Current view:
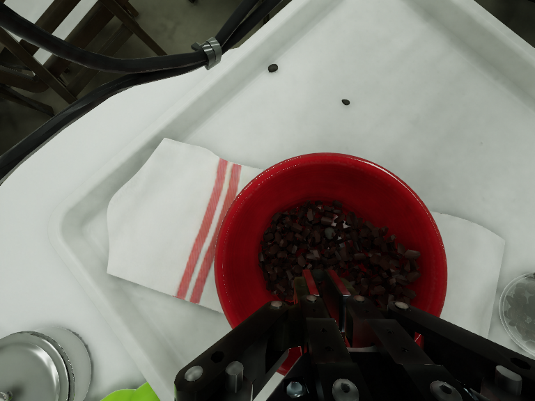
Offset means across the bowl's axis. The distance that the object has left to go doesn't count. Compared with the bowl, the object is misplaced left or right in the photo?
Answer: Left
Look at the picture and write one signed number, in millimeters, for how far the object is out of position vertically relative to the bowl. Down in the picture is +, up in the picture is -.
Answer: +6.3 mm
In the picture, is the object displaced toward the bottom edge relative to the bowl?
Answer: Yes
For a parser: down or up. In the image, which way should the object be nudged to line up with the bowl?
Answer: up
